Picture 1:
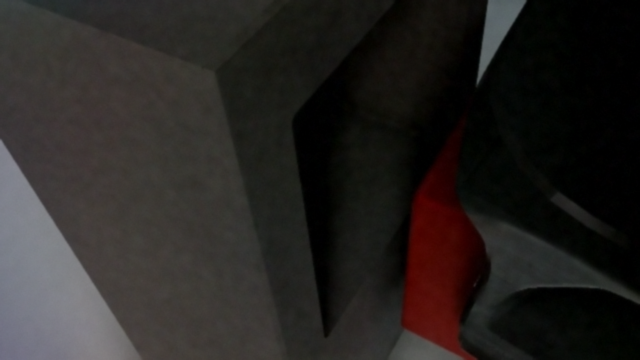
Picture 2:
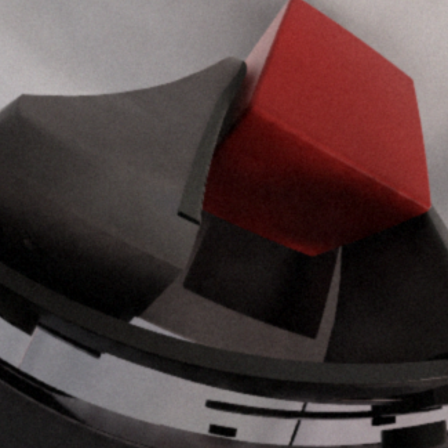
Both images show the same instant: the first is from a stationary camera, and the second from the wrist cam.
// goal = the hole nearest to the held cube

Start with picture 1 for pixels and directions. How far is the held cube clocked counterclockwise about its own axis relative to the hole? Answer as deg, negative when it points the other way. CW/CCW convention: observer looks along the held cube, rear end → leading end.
4
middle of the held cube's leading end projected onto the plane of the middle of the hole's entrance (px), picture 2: (258, 174)
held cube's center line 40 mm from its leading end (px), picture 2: (336, 106)
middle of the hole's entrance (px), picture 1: (397, 136)
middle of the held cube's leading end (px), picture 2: (265, 169)
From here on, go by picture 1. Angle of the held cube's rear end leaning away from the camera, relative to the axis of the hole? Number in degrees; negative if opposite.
3
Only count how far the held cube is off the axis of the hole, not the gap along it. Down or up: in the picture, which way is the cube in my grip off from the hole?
down
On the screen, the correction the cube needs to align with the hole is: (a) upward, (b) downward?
(a) upward
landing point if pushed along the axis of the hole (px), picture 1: (434, 164)
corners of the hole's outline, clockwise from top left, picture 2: (241, 155), (346, 217), (315, 339), (181, 287)
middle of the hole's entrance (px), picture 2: (277, 249)
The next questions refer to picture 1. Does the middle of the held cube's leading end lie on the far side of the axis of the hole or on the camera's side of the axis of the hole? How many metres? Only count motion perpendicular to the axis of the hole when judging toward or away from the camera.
far side, 0.028 m
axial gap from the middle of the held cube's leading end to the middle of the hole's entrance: 0.005 m
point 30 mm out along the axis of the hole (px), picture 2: (332, 232)
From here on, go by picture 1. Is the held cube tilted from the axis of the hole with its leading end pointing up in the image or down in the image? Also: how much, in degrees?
up, 2°
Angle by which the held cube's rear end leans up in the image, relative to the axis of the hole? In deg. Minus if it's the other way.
-2
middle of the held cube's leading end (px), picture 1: (459, 173)
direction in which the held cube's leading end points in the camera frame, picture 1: [-0.86, -0.38, 0.34]
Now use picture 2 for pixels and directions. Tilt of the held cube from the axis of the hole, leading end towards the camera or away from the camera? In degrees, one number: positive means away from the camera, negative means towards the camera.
-2
